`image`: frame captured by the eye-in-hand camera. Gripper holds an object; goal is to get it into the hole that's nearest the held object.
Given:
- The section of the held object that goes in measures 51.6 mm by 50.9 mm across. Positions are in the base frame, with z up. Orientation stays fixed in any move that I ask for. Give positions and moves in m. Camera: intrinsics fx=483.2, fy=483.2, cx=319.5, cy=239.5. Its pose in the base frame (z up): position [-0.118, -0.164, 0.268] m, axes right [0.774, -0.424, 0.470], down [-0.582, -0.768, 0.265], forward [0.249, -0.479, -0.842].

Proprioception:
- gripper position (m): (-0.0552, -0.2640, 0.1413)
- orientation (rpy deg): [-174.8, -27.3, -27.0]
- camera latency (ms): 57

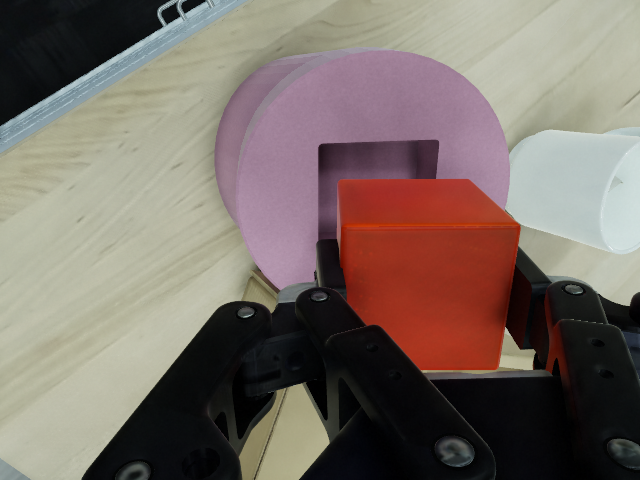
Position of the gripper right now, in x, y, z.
(-0.0552, -0.2640, 0.1413)
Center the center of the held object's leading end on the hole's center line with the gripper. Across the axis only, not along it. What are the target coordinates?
(-0.0547, -0.2565, 0.1409)
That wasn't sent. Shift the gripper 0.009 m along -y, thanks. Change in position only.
(0.0000, -0.0090, 0.0000)
